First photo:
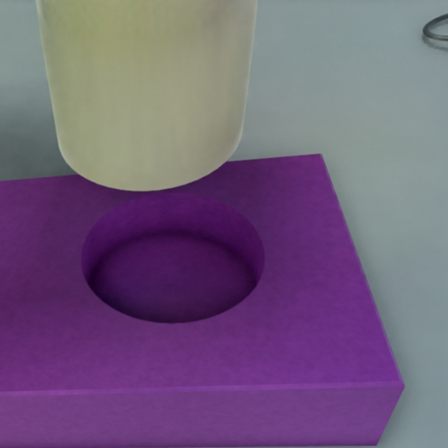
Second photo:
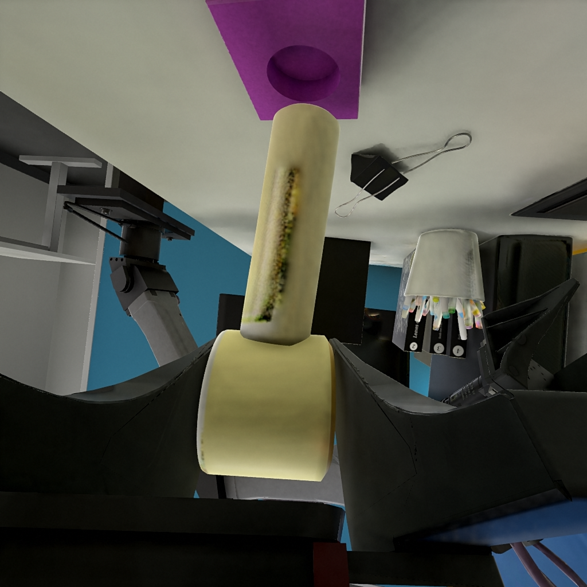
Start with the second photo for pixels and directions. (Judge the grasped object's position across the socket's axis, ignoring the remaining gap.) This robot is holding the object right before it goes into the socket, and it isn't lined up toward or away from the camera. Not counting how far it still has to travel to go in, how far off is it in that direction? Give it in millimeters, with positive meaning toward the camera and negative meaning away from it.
+4.5 mm
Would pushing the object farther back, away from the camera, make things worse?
No
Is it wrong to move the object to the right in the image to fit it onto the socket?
Yes
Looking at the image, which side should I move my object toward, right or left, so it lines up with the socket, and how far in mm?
Left, 3.3 mm
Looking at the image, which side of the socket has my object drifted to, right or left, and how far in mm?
Right, 3.3 mm
